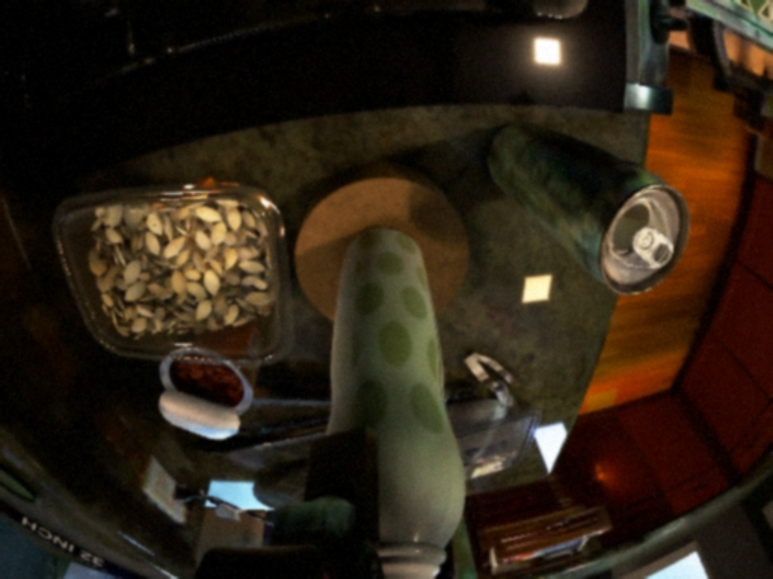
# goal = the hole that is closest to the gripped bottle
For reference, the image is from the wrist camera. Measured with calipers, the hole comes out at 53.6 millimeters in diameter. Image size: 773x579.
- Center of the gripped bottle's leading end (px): (383, 262)
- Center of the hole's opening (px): (382, 264)
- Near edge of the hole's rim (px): (378, 227)
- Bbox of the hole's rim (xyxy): [343, 227, 421, 297]
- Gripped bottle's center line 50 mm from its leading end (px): (384, 308)
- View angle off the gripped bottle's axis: 30°
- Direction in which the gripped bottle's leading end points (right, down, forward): [-0.02, -0.56, 0.83]
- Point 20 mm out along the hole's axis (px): (384, 279)
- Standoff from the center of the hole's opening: 4.1 mm
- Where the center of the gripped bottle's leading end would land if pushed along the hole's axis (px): (382, 259)
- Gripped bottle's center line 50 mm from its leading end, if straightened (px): (388, 305)
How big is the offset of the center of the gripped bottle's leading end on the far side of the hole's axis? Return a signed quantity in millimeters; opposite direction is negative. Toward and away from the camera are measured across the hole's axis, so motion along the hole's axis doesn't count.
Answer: -3.2
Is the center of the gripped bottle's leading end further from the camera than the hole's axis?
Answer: No
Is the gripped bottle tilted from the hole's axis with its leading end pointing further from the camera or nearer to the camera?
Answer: Nearer
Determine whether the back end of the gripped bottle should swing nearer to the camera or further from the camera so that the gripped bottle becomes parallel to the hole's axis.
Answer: Nearer
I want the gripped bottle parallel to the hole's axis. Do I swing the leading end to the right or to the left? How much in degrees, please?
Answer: Left, 3°
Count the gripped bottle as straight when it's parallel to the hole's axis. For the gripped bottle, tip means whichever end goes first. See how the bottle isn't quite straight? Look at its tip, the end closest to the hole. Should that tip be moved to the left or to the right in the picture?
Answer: Left
